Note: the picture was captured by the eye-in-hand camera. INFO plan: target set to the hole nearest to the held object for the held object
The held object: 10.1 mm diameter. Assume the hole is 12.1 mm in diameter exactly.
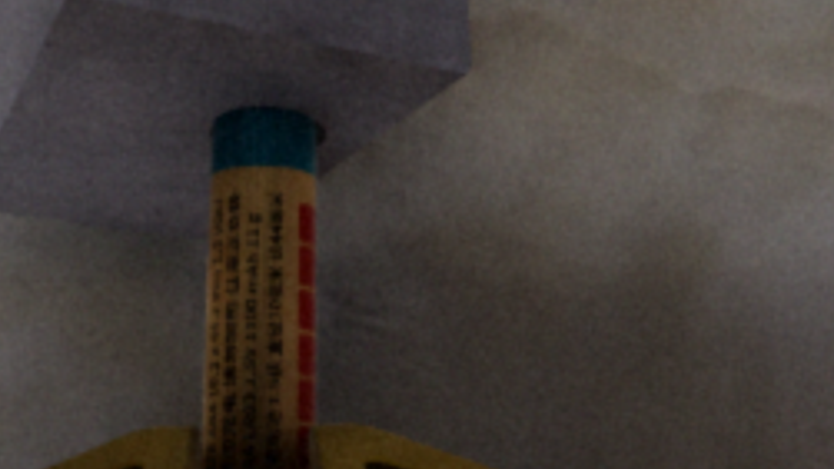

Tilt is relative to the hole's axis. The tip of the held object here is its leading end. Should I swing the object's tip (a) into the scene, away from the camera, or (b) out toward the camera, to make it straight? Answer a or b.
a
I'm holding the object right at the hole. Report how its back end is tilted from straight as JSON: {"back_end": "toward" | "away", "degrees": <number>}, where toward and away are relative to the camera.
{"back_end": "away", "degrees": 5}
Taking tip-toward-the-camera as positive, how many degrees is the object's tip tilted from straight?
5 degrees
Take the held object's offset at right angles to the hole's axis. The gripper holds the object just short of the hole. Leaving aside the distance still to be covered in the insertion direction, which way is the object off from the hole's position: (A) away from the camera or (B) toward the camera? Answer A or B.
B
